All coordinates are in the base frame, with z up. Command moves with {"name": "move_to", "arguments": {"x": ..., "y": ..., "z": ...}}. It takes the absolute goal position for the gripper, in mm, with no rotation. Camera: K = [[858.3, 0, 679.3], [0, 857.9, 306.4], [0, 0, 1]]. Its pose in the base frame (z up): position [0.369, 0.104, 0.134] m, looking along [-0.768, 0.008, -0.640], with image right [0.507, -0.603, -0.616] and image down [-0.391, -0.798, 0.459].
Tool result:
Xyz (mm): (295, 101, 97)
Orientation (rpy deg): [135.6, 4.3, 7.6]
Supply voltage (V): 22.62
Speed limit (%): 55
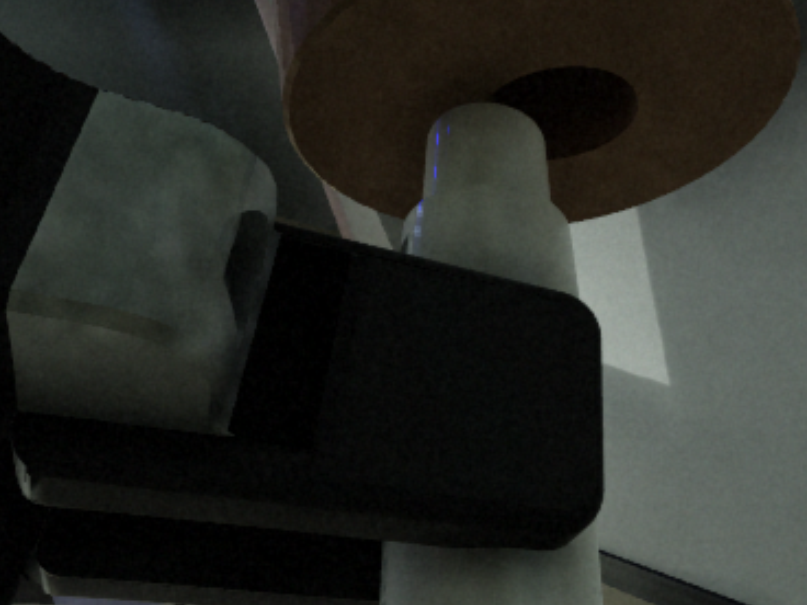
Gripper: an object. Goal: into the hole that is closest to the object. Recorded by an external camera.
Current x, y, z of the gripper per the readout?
(295, 101, 97)

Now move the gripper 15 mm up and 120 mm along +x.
{"name": "move_to", "arguments": {"x": 415, "y": 101, "z": 112}}

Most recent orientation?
[135.6, 4.3, 7.6]

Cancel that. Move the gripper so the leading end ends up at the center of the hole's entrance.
{"name": "move_to", "arguments": {"x": 295, "y": 100, "z": 86}}
